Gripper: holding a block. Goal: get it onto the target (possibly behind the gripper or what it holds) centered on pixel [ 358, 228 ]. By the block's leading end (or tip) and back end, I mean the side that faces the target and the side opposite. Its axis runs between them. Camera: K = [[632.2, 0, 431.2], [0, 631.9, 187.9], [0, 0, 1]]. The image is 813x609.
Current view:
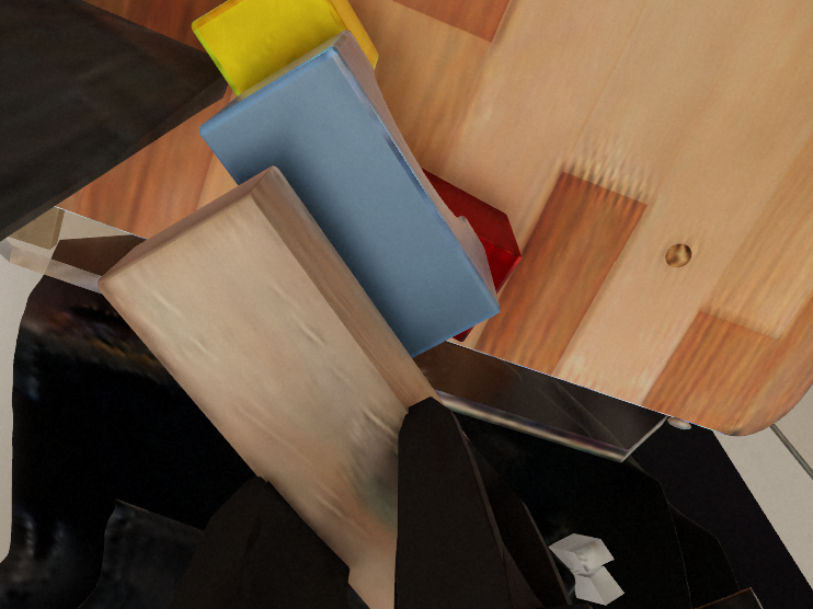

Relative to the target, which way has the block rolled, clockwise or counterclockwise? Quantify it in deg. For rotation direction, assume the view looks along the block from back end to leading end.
counterclockwise, 1°
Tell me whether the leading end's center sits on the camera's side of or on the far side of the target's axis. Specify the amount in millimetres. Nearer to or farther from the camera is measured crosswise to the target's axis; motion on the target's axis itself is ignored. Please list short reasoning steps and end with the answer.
Leading end at (354, 401), target at (358, 228)
Gap along the axis ≈ 12.4 mm
Pushed straight on, it lands at (359, 360)
Its miss has a component of 131.1 px away from the camera
Scale that way ≈ 4.49 px/mm
Offset = 131.1 / 4.49 = 29.2 mm
Answer: far side, 29.2 mm
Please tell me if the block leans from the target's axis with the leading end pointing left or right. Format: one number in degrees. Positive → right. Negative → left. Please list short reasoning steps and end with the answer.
Leading end at (354, 401)
10 mm back along its center line: (345, 439)
If it were straight, that would be at (349, 440)
The difference has a component of 3.7 px left
At about 5.9 px/mm, that's 3.7 / 5.9 = 0.6 mm
Its back end leans asin(0.6 / 10) = 3° that way, so its leading end points right
Answer: 3
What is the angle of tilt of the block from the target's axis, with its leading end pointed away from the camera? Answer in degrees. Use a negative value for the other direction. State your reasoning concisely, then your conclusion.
If it were straight, the block would be seen about 39° from end-on
It's seen about 39° from end-on
Its back end leans 39 - 39 = 0°
Answer: 0
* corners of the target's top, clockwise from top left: (191, 129), (333, 42), (505, 314), (378, 379)
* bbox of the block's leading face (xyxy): [139, 162, 537, 585]
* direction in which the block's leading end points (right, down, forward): [0.03, -0.33, 0.94]
